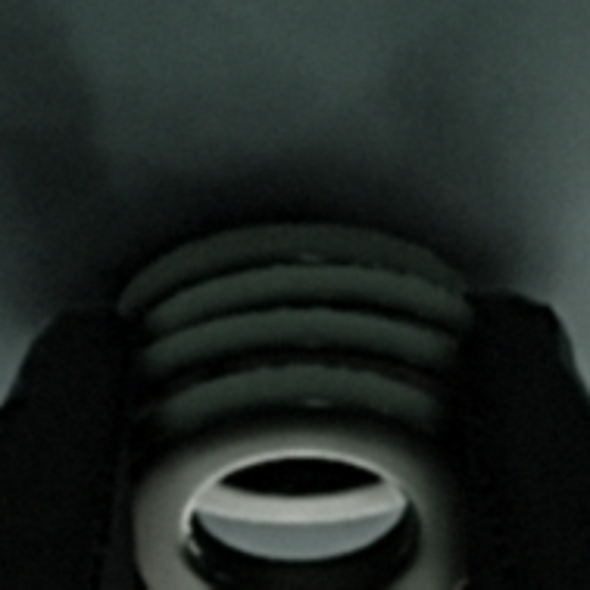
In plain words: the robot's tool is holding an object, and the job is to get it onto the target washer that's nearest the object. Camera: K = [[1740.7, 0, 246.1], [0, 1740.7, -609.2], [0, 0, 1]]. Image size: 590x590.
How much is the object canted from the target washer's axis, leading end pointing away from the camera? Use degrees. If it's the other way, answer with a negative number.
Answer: 10
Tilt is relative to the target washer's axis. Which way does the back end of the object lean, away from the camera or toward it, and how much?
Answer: Toward the camera, 10 degrees.
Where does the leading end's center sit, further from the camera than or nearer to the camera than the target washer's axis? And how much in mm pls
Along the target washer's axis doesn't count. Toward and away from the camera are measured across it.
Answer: further, 0.5 mm
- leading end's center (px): (299, 491)
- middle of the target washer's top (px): (299, 443)
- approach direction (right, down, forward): [0.00, -0.57, 0.82]
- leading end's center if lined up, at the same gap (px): (300, 487)
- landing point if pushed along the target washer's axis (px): (298, 448)
